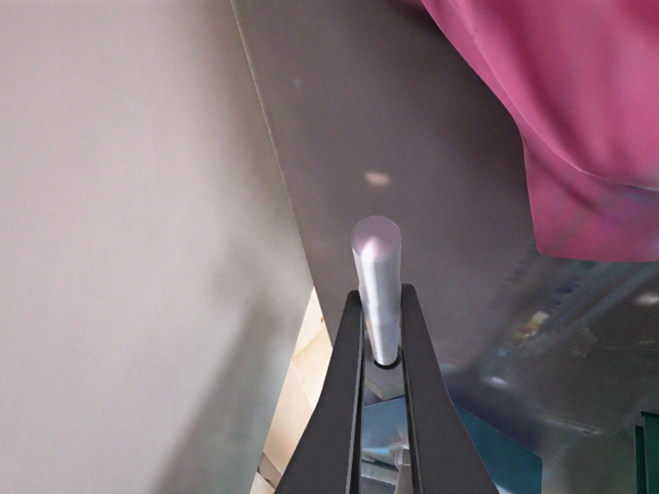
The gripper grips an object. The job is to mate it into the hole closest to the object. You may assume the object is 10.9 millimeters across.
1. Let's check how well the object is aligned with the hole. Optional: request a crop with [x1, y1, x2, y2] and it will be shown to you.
[330, 300, 430, 400]
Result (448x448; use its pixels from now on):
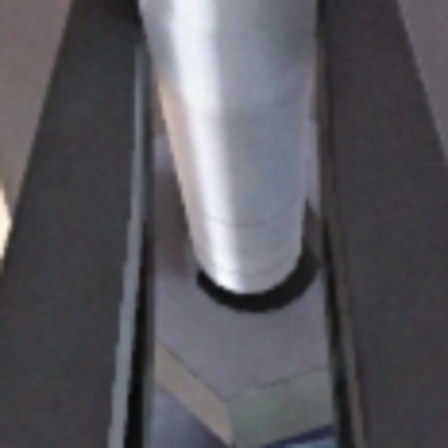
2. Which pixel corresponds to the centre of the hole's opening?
(253, 243)
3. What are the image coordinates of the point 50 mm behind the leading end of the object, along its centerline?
(239, 138)
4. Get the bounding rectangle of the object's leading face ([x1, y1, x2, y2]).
[193, 184, 301, 293]
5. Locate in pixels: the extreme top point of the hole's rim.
(249, 174)
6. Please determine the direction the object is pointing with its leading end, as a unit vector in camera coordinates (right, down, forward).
[0.12, 0.36, 0.92]
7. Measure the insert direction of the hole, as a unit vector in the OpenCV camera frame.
[0.14, 0.45, 0.88]
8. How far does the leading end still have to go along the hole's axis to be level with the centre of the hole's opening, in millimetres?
Can't tell exactly when looking along the axis: roughly 0 to 12 mm. A look from the side would help.
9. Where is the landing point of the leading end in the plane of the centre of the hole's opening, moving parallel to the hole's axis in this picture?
(248, 244)
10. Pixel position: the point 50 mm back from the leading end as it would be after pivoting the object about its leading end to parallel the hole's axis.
(221, 82)
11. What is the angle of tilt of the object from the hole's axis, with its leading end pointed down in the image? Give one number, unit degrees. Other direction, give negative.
-5.3
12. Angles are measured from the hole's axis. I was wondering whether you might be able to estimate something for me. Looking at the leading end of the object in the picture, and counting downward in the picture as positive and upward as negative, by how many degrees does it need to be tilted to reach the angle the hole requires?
+5.3°
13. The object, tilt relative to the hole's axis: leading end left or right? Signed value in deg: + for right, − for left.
-1.3
